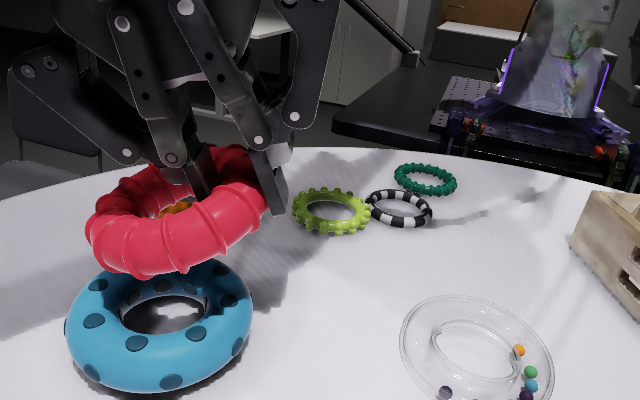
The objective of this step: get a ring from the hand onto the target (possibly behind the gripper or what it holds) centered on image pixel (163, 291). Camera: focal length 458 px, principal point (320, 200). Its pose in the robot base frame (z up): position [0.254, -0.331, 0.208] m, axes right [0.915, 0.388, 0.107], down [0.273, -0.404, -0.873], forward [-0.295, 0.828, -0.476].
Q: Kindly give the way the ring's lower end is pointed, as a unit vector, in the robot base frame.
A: [0.28, 0.20, -0.94]
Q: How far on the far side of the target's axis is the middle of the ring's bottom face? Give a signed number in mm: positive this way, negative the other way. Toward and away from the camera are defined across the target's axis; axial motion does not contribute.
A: 9.4
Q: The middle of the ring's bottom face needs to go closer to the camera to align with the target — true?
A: yes
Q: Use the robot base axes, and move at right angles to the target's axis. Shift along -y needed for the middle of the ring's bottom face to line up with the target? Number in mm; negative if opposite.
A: 18.3
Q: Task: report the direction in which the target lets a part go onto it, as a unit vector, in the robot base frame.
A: [0.00, 0.00, -1.00]
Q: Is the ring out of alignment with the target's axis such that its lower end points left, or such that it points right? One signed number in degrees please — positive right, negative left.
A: 20
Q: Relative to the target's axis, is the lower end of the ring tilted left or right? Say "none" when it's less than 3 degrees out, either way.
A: right
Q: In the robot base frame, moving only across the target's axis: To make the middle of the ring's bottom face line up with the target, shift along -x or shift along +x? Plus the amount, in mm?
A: -x, 7.4 mm
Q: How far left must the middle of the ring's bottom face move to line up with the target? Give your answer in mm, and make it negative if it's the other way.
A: 17.4
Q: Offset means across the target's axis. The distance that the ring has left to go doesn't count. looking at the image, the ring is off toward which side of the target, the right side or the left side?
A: the right side
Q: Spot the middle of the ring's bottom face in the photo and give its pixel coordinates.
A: (193, 225)
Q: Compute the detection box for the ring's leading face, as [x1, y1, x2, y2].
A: [117, 182, 267, 280]
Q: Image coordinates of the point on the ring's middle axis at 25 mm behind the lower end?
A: (174, 186)
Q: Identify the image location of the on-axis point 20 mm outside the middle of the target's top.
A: (161, 261)
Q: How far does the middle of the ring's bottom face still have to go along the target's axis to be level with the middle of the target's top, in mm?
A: 35.3 mm
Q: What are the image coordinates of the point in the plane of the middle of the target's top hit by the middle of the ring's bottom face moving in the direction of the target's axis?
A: (195, 277)
